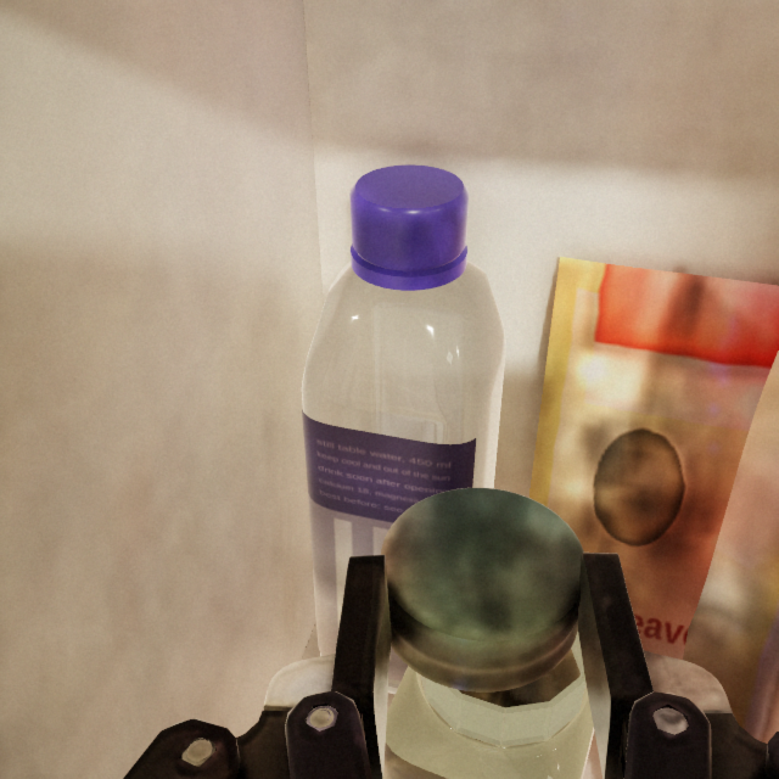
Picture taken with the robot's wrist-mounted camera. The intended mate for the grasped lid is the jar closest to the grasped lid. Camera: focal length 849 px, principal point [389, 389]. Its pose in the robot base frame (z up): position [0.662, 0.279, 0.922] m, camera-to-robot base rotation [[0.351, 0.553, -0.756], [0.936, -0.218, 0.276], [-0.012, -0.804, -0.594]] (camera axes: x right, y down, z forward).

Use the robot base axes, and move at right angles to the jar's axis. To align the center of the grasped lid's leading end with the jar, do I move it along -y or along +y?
+y

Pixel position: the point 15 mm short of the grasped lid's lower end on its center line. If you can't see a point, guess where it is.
[481, 557]

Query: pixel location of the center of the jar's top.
[505, 635]

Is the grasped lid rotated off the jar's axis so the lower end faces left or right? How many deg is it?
Right, 1°

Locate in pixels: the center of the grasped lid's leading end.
[478, 605]

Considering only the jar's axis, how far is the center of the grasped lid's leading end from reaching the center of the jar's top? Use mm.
6.5 mm

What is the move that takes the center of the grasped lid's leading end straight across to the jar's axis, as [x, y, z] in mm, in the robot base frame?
[5.0, 4.7, 0.0]

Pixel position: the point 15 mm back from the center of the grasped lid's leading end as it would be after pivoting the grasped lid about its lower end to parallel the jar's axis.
[481, 558]

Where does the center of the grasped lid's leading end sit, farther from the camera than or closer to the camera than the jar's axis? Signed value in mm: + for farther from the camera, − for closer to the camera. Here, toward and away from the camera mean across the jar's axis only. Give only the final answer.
+2.0

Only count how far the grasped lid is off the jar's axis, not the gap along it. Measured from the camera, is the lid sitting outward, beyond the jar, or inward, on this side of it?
Outward

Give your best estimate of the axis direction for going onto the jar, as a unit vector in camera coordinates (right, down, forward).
[0.01, 0.80, 0.59]

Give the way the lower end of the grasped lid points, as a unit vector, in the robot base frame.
[0.03, 0.00, -1.00]

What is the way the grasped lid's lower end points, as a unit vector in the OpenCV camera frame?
[0.02, 0.82, 0.57]

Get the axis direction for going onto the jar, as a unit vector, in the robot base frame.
[0.00, 0.00, -1.00]

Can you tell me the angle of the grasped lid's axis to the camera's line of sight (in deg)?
41°

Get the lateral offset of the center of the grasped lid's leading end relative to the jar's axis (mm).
6.9 mm
